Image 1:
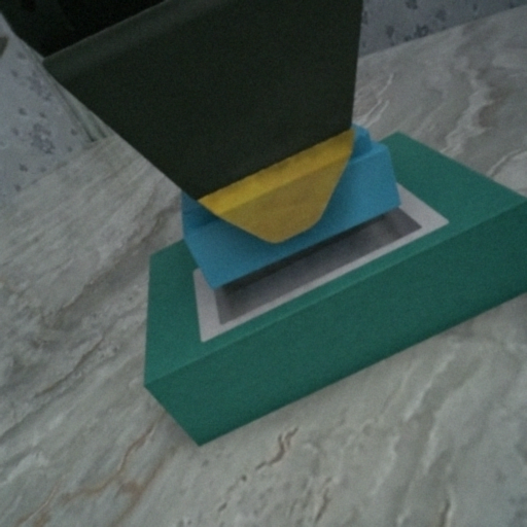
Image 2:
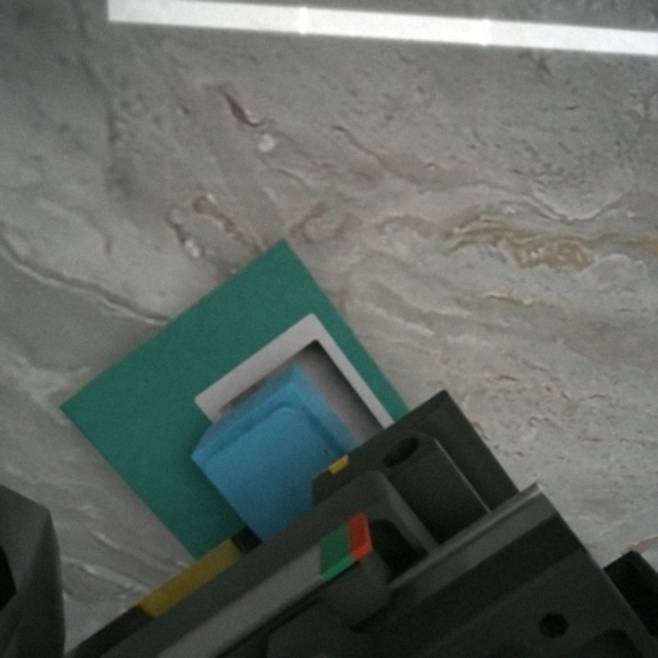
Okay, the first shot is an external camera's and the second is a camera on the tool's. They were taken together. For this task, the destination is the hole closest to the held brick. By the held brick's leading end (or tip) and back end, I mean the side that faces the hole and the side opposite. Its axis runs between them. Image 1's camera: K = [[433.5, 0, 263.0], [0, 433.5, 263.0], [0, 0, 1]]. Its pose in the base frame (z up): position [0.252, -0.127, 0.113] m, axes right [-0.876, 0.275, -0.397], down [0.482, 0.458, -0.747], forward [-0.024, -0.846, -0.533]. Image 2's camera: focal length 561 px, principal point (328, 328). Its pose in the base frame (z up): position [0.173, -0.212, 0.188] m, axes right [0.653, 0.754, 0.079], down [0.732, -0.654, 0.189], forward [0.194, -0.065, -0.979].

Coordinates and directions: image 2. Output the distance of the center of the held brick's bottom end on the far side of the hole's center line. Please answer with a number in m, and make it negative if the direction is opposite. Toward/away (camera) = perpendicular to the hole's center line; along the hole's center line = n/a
0.003
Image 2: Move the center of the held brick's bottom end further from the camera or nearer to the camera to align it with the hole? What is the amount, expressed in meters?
nearer, 0.003 m
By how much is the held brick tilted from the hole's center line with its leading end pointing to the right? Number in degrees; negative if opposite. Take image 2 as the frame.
4
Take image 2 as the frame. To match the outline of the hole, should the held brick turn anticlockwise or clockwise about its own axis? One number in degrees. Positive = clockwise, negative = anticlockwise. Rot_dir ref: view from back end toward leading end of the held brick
1
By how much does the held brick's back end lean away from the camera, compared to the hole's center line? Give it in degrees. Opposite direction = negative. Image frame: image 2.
-1
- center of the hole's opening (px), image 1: (304, 249)
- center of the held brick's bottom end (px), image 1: (293, 228)
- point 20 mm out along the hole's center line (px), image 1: (281, 199)
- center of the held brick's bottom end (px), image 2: (320, 482)
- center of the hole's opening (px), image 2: (335, 461)
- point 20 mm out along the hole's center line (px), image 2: (342, 494)
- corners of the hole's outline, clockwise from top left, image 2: (217, 409), (316, 337), (445, 510), (353, 574)
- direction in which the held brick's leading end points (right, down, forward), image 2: [0.00, -0.18, 0.98]
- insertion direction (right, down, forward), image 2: [-0.08, -0.19, 0.98]
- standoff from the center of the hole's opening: 0.006 m
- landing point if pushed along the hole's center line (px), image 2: (318, 473)
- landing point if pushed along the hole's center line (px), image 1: (299, 241)
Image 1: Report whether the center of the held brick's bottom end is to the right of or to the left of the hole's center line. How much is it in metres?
0.000 m
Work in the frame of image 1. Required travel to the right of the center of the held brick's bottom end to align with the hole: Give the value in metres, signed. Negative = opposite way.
0.000
